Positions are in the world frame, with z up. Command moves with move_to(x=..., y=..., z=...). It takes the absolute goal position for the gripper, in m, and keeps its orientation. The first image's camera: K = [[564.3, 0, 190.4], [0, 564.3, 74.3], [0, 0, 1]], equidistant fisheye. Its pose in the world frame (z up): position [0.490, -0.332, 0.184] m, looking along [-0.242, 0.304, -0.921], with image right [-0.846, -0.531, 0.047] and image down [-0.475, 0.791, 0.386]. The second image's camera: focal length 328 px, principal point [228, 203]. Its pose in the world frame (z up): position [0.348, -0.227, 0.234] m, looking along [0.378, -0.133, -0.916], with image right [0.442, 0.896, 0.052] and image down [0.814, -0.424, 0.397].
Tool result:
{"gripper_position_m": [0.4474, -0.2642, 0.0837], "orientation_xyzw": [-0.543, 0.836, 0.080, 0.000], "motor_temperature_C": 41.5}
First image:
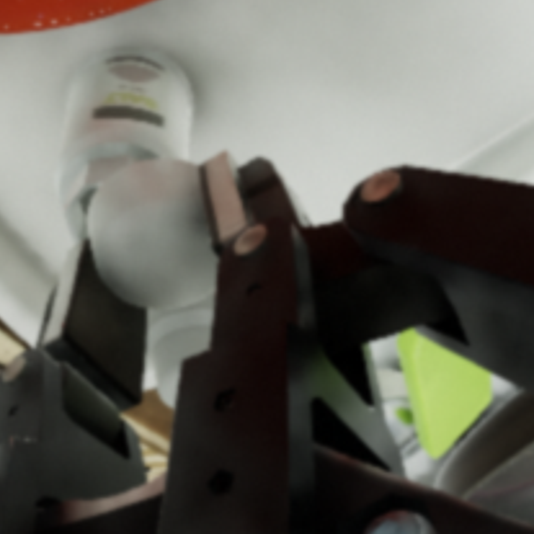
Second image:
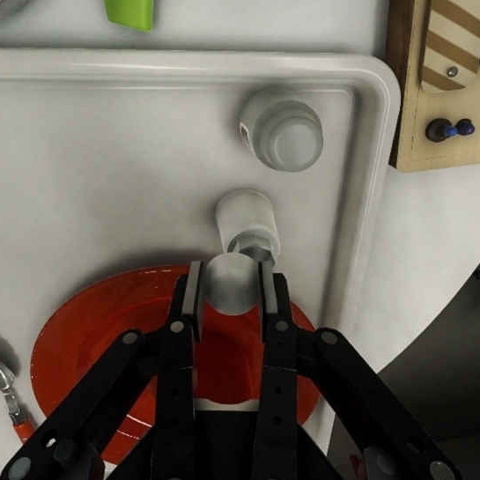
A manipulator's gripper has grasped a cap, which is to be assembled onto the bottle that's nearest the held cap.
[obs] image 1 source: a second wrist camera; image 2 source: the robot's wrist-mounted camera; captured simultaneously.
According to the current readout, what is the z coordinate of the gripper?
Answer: 0.0837
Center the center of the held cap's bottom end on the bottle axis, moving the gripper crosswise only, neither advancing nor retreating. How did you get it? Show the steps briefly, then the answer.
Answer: Now at [0.4474, -0.2642, 0.0837]
Move by [0.0046, 0.0133, 0.0000]
x: 0.4474 + 0.0046 = 0.4520
y: -0.2642 + 0.0133 = -0.2509
z: 0.0837 + 0.0000 = 0.0837
Answer: move_to(x=0.4520, y=-0.2509, z=0.0837)
